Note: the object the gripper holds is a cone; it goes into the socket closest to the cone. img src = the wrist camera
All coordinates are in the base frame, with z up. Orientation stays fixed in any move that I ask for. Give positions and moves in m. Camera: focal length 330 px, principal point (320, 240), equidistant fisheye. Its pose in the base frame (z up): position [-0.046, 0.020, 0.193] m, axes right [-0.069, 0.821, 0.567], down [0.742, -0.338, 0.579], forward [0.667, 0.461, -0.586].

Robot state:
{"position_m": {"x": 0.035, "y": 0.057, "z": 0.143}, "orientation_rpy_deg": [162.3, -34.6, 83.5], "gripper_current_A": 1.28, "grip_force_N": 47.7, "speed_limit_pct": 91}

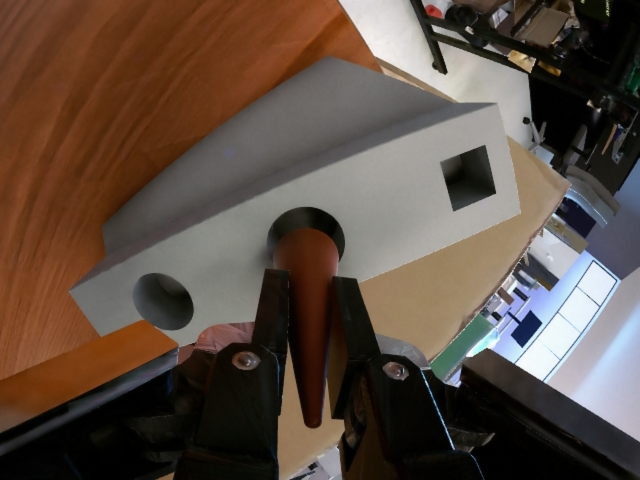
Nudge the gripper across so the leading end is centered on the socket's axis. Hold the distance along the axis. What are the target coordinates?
{"x": 0.030, "y": 0.058, "z": 0.141}
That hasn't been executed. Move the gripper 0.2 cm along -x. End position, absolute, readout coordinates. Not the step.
{"x": 0.033, "y": 0.057, "z": 0.143}
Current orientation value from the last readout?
[162.3, -34.6, 83.5]
